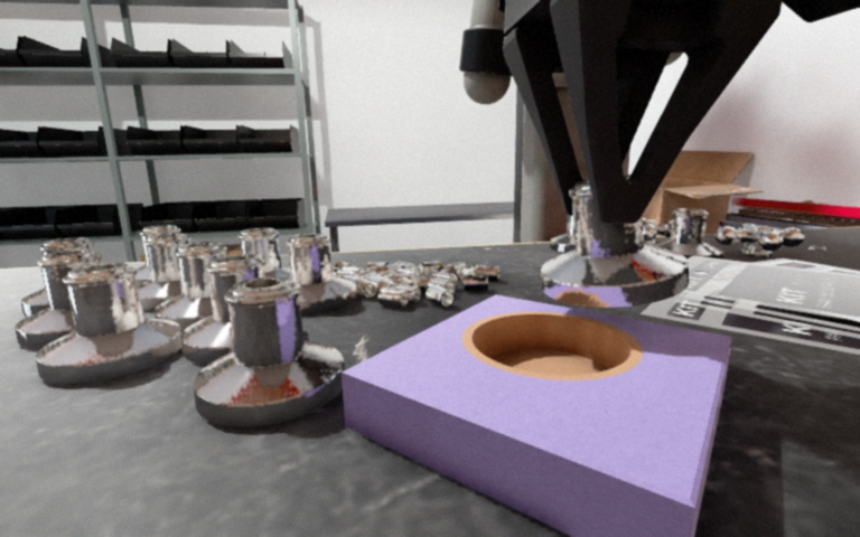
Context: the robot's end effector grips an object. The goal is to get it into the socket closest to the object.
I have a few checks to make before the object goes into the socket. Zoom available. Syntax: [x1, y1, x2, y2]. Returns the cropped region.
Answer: [370, 47, 860, 537]
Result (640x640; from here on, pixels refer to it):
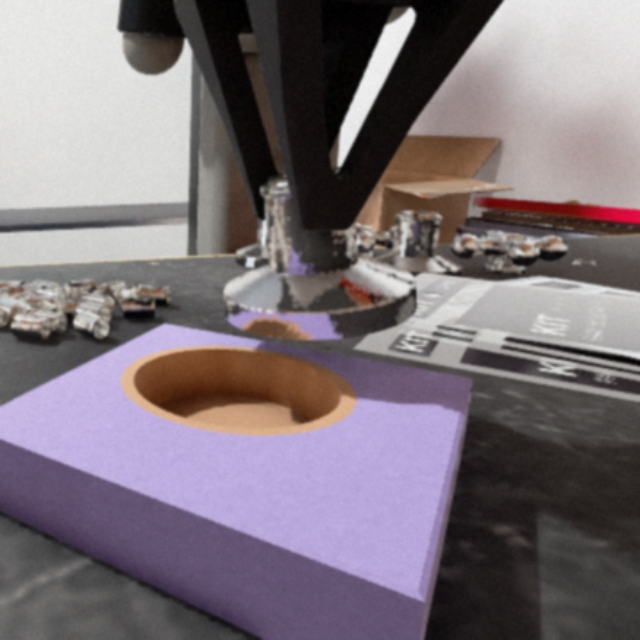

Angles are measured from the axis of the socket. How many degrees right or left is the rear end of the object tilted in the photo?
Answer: 7° left.

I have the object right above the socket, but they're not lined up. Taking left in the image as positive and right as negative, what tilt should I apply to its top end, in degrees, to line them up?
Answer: -7°

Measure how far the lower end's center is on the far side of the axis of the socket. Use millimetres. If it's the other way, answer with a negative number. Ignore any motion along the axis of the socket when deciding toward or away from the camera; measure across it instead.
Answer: +31.7

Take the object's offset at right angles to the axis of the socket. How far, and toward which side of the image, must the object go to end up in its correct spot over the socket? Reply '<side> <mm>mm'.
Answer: left 22.4mm

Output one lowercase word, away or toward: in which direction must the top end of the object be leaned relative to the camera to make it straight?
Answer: away
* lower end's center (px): [315, 306]
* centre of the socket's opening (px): [232, 381]
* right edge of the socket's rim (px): [340, 393]
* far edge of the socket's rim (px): [240, 350]
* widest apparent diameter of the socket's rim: 208 px
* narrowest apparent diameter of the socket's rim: 77 px
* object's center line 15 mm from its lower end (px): [312, 261]
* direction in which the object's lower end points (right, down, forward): [0.17, 0.95, 0.26]
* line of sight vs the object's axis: 71°
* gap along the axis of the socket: 15.9 mm
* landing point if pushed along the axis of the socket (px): [311, 353]
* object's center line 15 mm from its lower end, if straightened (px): [318, 260]
